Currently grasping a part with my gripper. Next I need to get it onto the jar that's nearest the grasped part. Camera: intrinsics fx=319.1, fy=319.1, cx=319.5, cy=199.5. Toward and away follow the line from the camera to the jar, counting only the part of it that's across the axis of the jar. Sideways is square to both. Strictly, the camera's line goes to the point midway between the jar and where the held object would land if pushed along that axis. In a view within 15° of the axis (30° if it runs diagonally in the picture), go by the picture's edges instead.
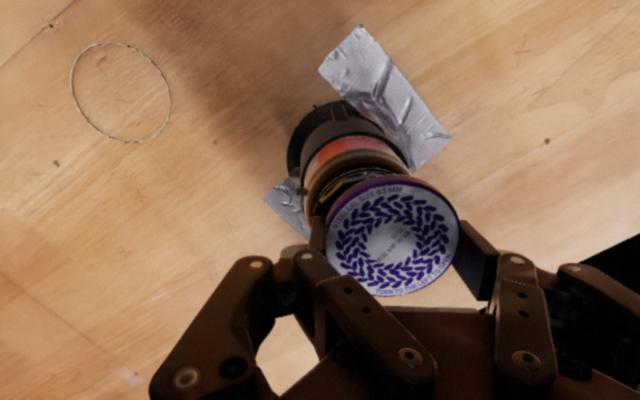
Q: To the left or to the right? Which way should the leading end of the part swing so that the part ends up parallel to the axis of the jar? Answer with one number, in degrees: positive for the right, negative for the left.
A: -3
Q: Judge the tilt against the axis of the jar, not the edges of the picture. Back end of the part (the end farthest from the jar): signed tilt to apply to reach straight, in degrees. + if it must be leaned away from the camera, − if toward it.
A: -2°
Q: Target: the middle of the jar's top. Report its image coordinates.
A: (369, 230)
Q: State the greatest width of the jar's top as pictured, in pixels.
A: 114 px
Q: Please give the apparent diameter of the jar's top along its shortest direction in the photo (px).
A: 98 px
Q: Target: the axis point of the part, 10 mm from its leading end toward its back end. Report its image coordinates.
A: (391, 245)
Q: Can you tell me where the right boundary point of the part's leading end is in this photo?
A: (452, 212)
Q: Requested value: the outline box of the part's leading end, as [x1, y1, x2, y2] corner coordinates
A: [323, 173, 453, 284]
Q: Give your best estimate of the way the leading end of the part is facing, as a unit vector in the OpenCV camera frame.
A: [0.01, -0.44, 0.90]
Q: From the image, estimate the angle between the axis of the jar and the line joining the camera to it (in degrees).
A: 30°
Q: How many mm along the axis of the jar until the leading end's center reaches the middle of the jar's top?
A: 5.3 mm
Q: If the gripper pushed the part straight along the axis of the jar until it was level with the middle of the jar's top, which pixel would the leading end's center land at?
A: (385, 229)
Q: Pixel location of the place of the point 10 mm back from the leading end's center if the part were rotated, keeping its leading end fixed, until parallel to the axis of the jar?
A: (392, 244)
